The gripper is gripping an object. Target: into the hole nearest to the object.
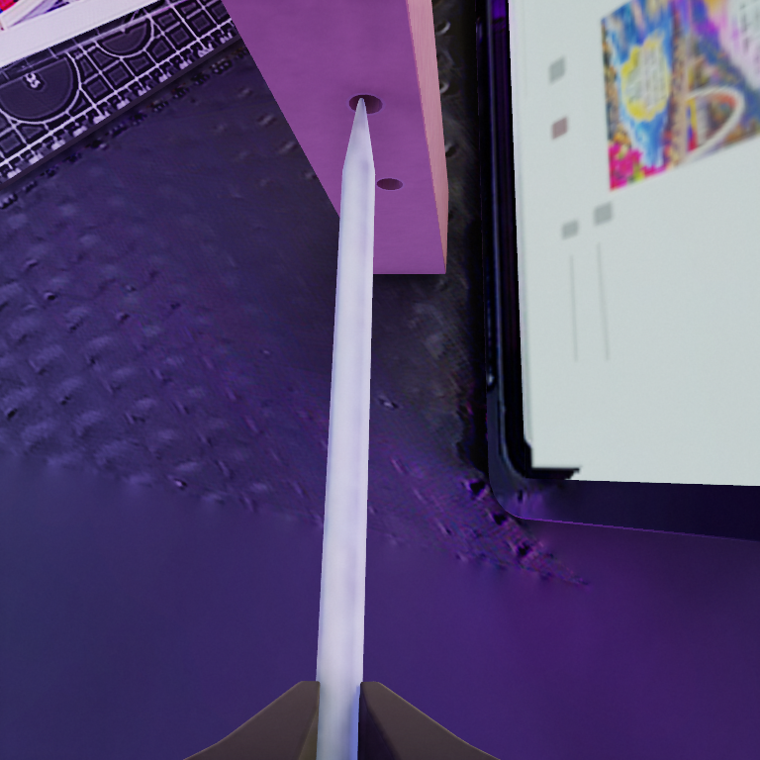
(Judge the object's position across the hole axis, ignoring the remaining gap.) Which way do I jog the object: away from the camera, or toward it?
away
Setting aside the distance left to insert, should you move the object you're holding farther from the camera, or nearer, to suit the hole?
Farther
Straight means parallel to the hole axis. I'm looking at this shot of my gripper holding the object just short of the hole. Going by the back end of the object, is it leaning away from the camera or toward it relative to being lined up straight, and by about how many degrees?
Toward the camera, 15°
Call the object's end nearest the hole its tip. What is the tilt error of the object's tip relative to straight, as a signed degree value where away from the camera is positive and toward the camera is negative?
+15°
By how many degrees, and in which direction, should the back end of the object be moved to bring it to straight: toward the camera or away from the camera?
15°, away from the camera
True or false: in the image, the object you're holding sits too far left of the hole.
True
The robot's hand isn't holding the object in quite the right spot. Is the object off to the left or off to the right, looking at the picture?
It's off to the left.
